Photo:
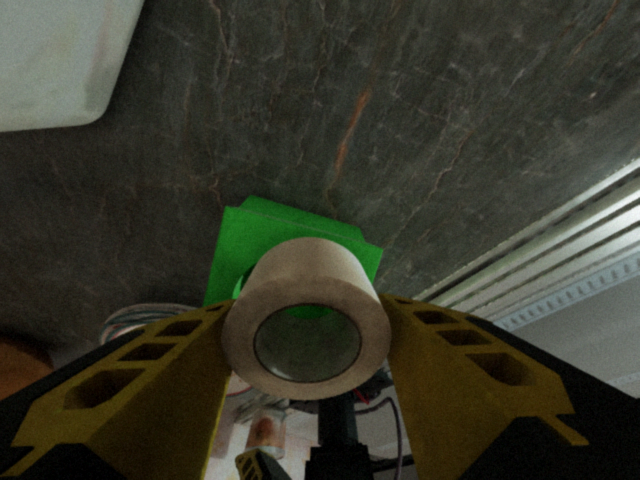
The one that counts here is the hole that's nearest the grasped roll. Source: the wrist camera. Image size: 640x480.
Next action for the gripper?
Tilt the grasped roll's back end 8° to the right and 12° toward the viewer, pivoting on its leading end. Move the grasped roll 14 mm to the left and 12 mm away from the viewer. Then slide it straight in.
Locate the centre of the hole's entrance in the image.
(287, 305)
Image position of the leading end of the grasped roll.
(309, 290)
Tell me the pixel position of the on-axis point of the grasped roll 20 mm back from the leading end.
(308, 316)
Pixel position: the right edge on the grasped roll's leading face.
(366, 286)
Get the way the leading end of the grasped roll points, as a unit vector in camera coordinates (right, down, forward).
[-0.04, -0.36, 0.93]
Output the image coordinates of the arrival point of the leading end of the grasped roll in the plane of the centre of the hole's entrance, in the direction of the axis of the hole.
(307, 283)
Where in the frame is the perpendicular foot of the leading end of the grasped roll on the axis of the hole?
(287, 315)
